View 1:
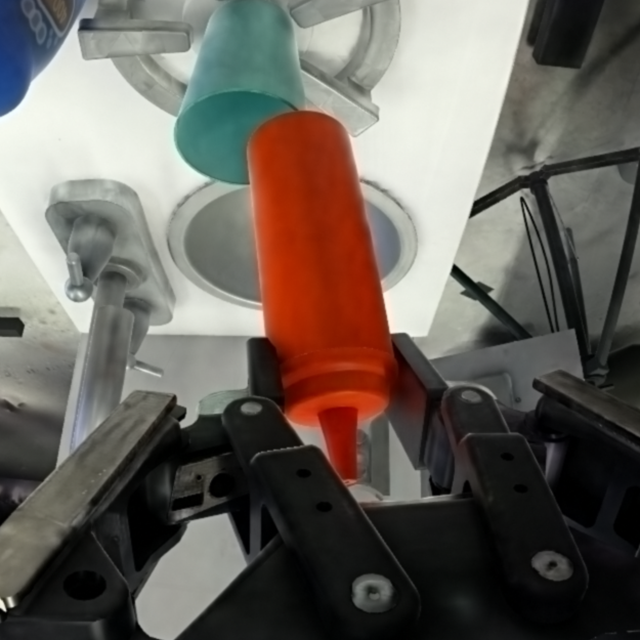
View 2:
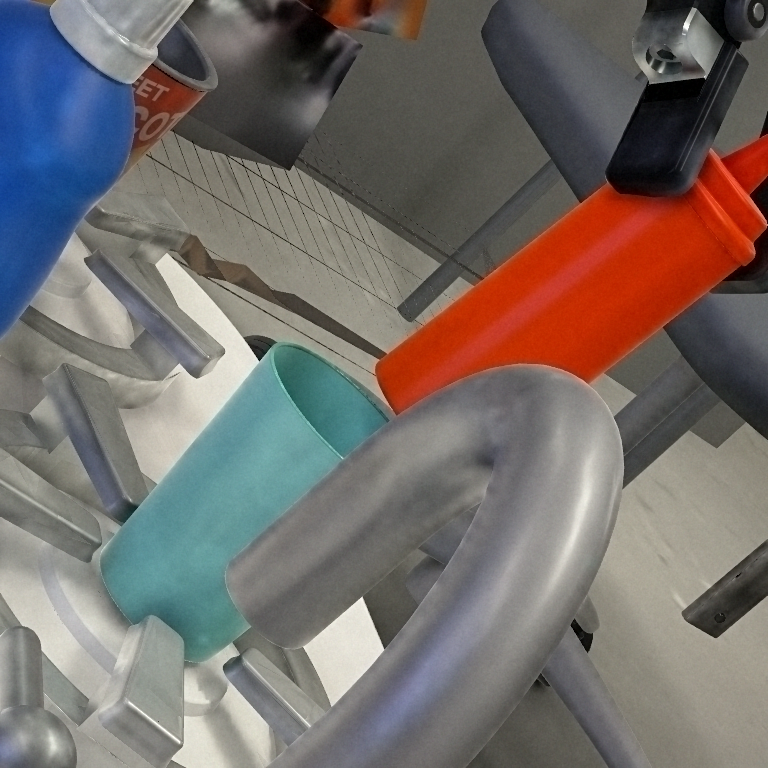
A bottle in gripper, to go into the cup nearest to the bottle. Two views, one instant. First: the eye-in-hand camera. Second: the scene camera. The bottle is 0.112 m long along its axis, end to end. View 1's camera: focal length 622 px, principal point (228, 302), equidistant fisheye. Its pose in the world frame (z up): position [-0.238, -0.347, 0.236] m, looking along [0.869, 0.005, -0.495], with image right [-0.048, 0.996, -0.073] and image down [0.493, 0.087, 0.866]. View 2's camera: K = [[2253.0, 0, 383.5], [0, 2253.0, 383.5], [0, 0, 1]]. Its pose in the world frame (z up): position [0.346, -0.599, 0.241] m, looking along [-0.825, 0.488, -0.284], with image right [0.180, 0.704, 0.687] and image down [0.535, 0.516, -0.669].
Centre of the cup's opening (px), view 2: (347, 418)
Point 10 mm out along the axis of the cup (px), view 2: (377, 390)
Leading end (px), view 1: (298, 146)
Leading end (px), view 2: (419, 422)
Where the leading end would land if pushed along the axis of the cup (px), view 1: (298, 131)
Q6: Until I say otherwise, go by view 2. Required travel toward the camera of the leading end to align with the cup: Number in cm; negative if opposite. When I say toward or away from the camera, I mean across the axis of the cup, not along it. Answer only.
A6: 1.6
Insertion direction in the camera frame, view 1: [0.07, -0.87, 0.50]
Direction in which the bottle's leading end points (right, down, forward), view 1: [-0.05, -0.87, 0.49]
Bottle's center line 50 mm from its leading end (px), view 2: (585, 293)
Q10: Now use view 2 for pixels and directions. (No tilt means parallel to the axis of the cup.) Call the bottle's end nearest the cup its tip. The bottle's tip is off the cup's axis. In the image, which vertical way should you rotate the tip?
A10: Down
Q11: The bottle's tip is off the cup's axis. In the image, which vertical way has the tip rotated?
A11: Up
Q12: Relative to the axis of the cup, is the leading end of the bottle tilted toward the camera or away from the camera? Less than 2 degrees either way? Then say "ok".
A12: Toward
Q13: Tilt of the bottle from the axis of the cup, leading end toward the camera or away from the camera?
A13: Toward
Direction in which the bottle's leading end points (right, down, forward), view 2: [-0.77, 0.60, 0.22]
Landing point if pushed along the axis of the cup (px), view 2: (398, 442)
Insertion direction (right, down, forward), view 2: [-0.69, 0.67, 0.28]
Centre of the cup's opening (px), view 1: (242, 140)
